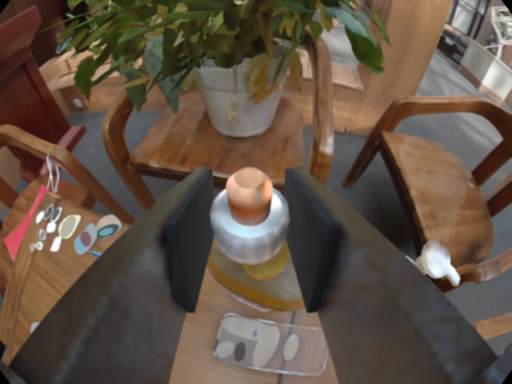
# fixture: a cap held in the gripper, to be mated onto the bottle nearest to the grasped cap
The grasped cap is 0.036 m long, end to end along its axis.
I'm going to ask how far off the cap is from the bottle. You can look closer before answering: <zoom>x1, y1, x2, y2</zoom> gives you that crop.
<zoom>160, 170, 330, 340</zoom>
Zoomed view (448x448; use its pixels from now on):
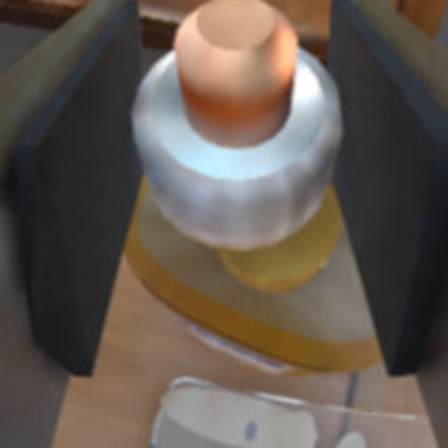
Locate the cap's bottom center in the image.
[239, 165]
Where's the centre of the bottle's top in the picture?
[277, 216]
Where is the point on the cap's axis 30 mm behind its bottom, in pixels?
[236, 53]
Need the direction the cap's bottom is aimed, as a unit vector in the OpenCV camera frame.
[-0.01, 0.63, 0.78]
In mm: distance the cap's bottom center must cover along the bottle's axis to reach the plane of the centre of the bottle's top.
14 mm
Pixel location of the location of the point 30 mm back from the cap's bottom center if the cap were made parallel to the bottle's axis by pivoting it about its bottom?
[236, 75]
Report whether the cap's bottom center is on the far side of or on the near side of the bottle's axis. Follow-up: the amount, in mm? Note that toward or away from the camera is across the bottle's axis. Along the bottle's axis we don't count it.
Far side, 4 mm
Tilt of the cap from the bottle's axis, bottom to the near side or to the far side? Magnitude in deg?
Near side, 7°
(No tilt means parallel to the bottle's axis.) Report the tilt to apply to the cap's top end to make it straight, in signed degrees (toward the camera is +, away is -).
+7°
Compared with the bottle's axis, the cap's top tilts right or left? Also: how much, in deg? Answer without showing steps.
Left, 1°
